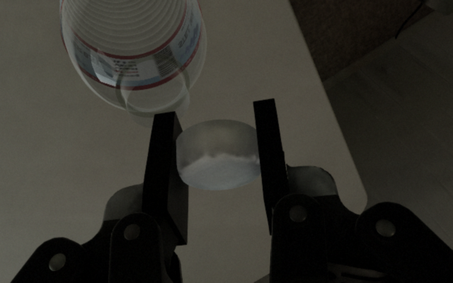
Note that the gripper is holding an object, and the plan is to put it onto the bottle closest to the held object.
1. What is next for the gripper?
Swing the object's rear end 17 degrees to the right and 13 degrees nearer to the camera, pivoting on its leading end. Move the object 14.1 mm to the left and 7.6 mm nearer to the camera. Then slide it straight on.
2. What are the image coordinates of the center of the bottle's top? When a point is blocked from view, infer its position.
[159, 103]
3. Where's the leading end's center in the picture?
[218, 142]
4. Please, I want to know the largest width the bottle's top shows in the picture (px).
64
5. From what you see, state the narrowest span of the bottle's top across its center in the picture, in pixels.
51
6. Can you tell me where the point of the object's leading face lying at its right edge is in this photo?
[261, 137]
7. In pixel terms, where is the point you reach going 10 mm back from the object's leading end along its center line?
[220, 169]
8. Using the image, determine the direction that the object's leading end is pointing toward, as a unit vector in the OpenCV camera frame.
[-0.07, -0.86, 0.51]
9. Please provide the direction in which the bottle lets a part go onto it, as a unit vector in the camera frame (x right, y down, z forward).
[-0.32, -0.65, 0.69]
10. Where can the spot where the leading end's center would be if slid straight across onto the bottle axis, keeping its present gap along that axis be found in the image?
[171, 143]
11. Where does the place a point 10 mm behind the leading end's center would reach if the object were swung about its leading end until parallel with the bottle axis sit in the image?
[228, 163]
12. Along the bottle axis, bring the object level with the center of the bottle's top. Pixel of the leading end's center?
[201, 105]
